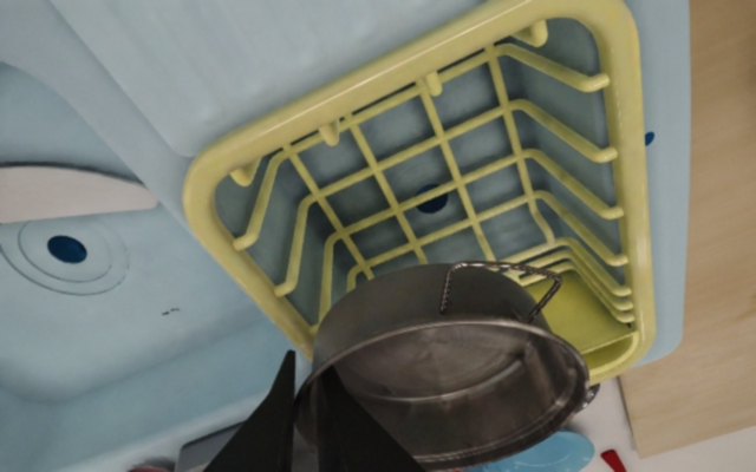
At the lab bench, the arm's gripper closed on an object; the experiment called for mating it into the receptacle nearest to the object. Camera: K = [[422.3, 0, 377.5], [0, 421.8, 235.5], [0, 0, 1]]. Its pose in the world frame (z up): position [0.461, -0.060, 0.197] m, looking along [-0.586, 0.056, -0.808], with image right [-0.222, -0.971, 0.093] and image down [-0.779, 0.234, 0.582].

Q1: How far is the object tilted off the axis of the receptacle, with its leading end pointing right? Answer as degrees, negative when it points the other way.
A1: 3
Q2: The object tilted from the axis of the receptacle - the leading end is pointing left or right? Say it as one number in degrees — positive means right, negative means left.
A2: 3
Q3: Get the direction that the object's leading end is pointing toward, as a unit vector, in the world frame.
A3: [0.06, -0.04, -1.00]
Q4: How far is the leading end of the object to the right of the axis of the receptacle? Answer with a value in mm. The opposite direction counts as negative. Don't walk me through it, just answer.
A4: -19.1
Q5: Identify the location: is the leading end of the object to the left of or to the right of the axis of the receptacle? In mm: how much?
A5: left, 19.1 mm
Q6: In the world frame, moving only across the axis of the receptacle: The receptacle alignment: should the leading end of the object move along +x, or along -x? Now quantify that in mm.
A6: +x, 13.8 mm
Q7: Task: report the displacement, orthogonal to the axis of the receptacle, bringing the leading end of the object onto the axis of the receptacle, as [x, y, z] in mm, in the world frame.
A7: [13.8, -18.2, 0.0]
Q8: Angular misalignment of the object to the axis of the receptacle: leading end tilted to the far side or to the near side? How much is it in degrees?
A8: near side, 3 deg
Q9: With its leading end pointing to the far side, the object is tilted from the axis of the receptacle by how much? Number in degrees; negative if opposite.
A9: -3
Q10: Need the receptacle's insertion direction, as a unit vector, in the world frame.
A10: [0.00, 0.00, -1.00]
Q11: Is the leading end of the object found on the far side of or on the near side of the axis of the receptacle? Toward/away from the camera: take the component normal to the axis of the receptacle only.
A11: far side
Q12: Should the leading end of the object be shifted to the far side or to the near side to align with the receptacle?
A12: near side
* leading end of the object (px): (427, 340)
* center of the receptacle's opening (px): (465, 296)
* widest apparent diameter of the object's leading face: 222 px
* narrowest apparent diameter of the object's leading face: 135 px
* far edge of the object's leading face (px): (447, 394)
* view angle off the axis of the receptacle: 47 deg
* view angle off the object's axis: 54 deg
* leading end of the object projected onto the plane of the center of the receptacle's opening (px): (424, 330)
